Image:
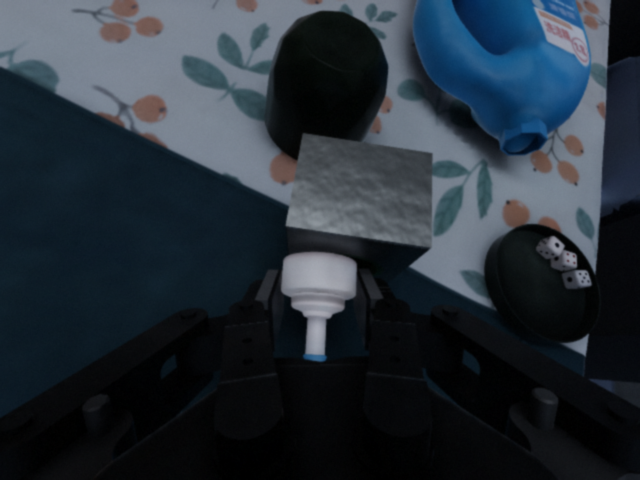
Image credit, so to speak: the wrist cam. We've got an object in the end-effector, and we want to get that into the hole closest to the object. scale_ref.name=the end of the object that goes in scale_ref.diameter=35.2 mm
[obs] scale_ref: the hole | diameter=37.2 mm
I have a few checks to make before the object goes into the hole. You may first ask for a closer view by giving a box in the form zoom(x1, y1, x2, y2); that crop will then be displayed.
zoom(210, 200, 440, 430)
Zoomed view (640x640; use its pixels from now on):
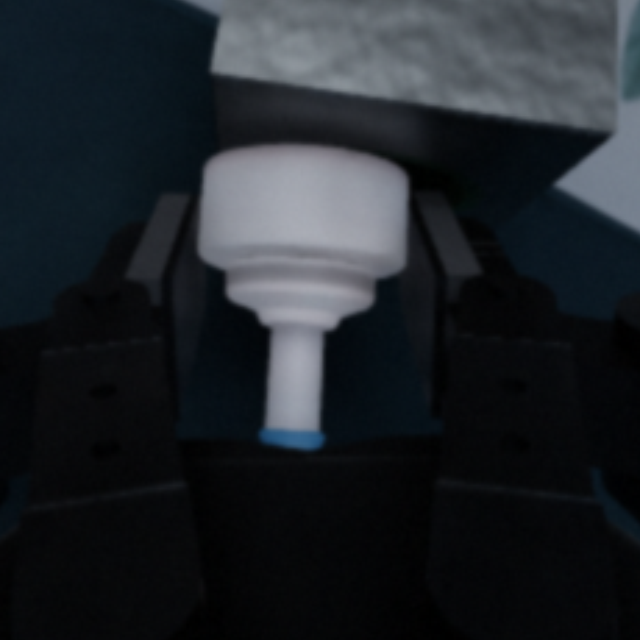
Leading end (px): (306, 174)
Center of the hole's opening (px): (363, 186)
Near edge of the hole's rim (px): (371, 154)
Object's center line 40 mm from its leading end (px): (293, 419)
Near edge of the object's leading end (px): (306, 142)
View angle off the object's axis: 74°
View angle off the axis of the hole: 74°
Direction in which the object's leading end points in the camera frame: [0.05, -0.94, 0.34]
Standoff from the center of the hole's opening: 2.0 mm
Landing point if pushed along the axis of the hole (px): (307, 163)
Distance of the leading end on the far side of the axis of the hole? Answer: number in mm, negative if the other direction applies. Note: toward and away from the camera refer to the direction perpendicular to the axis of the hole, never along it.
-9.3
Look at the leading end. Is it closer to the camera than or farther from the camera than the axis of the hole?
Closer
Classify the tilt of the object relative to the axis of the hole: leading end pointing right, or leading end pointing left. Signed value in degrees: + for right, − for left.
-5
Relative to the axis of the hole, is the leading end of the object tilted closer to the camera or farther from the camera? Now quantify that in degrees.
Closer, 1°
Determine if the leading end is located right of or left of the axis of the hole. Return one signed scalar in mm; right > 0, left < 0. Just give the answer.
-10.4
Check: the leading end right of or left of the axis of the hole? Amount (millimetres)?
Left, 10.4 mm
